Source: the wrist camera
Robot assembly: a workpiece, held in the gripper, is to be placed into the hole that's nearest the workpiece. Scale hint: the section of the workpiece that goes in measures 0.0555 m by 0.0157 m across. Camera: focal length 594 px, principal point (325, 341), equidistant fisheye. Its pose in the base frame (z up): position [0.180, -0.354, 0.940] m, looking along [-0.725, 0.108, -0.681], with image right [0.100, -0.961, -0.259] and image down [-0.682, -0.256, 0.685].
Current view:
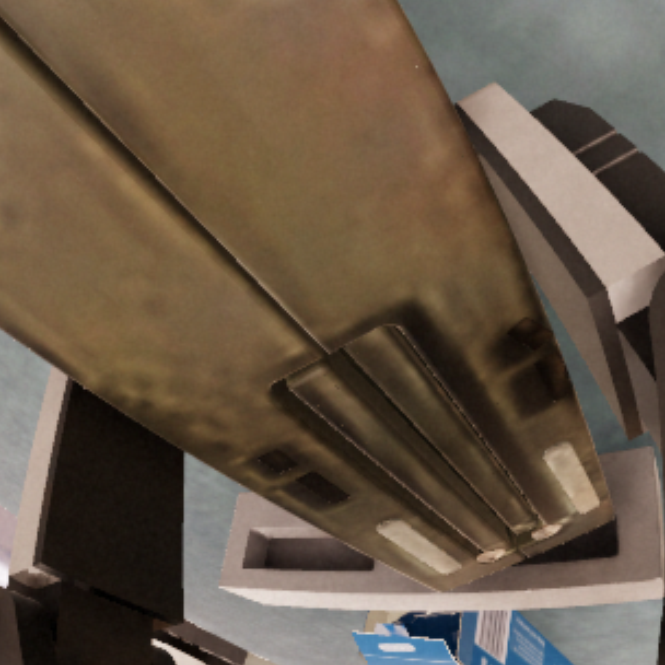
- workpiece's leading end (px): (519, 535)
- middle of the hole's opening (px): (523, 538)
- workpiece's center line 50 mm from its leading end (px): (466, 478)
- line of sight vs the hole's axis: 23°
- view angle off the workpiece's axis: 20°
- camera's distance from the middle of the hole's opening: 18.0 cm
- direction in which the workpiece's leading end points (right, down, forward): [0.50, 0.52, 0.69]
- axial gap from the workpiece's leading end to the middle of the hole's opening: 3 mm
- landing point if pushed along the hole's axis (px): (522, 538)

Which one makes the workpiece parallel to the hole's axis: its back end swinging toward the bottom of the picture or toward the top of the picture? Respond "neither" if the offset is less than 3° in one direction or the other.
neither

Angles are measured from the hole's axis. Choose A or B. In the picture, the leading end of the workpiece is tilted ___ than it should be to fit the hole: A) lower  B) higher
B

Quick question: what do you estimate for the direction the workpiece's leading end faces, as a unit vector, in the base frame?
[-0.81, -0.54, -0.24]

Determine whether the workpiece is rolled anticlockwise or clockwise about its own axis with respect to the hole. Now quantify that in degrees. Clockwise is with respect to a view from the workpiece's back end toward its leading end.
anticlockwise, 20°

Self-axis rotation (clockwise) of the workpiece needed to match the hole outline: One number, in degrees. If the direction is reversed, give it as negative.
+20

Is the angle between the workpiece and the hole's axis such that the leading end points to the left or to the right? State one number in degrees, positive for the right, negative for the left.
-2

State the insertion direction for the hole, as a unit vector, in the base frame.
[-0.79, -0.58, -0.21]
